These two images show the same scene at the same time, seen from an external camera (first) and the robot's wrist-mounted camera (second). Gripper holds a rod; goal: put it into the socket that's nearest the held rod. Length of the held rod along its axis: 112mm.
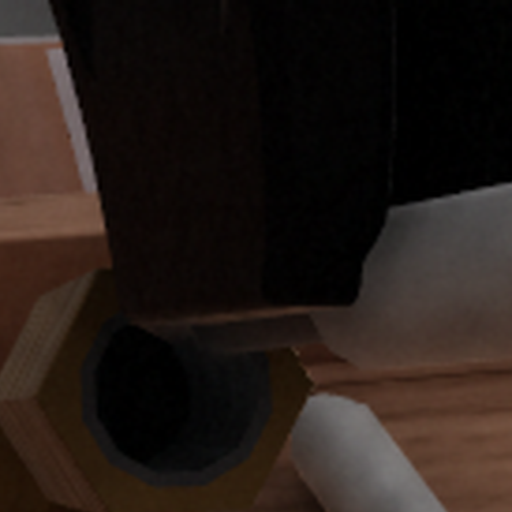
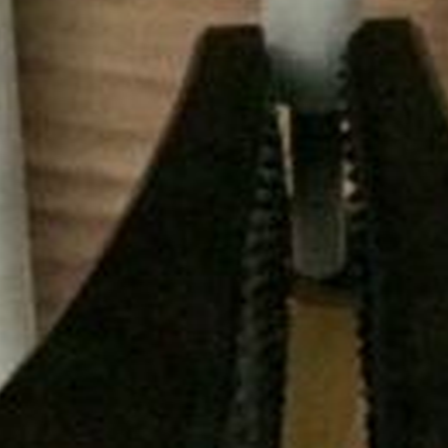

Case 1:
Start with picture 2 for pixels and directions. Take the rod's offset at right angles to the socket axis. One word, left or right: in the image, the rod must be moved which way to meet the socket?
right

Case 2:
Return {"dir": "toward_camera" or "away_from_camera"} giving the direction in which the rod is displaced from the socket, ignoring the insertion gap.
{"dir": "toward_camera"}

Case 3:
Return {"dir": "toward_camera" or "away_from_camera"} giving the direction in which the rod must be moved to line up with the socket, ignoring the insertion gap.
{"dir": "away_from_camera"}

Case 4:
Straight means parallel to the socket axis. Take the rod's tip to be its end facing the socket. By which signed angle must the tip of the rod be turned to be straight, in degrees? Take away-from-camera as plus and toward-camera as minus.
-3°

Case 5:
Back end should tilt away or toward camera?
away

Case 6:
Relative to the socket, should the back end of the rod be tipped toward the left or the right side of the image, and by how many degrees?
Toward the right side, 12 degrees
